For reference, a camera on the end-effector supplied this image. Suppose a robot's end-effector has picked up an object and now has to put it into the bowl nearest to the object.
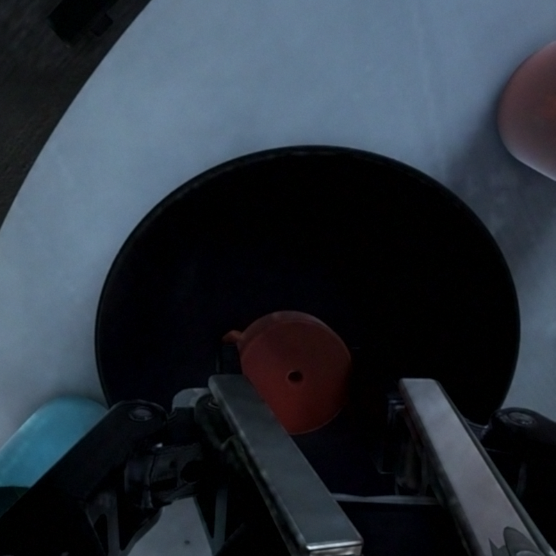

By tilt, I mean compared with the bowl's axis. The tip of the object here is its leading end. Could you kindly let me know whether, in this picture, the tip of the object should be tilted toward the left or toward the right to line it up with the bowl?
The tip should be tilted toward the right.
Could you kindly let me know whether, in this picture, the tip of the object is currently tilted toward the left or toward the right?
The tip is tilted toward the left.
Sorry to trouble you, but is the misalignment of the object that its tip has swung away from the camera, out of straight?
Yes
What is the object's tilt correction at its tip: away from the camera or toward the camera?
The tip needs 9° toward the camera.
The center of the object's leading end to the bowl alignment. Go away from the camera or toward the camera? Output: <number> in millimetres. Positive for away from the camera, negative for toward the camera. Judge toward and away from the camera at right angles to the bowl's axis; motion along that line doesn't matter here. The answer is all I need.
16
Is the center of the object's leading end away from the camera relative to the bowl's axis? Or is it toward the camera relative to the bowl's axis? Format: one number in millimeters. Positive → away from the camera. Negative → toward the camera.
-16
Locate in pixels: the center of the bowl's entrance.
[298, 358]
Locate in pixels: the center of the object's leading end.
[286, 365]
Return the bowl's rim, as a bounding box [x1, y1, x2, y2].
[99, 152, 510, 517]
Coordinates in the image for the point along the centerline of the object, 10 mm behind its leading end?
[292, 375]
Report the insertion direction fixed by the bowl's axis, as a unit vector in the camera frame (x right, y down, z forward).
[0.06, -0.33, 0.94]
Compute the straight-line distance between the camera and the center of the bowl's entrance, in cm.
21.0 cm
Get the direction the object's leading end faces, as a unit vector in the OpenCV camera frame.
[-0.03, -0.14, 0.99]
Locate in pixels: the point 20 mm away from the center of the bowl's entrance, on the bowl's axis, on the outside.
[305, 385]
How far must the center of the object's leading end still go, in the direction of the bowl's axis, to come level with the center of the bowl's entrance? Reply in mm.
31 mm
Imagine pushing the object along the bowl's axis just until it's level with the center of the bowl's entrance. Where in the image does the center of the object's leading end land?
[278, 326]
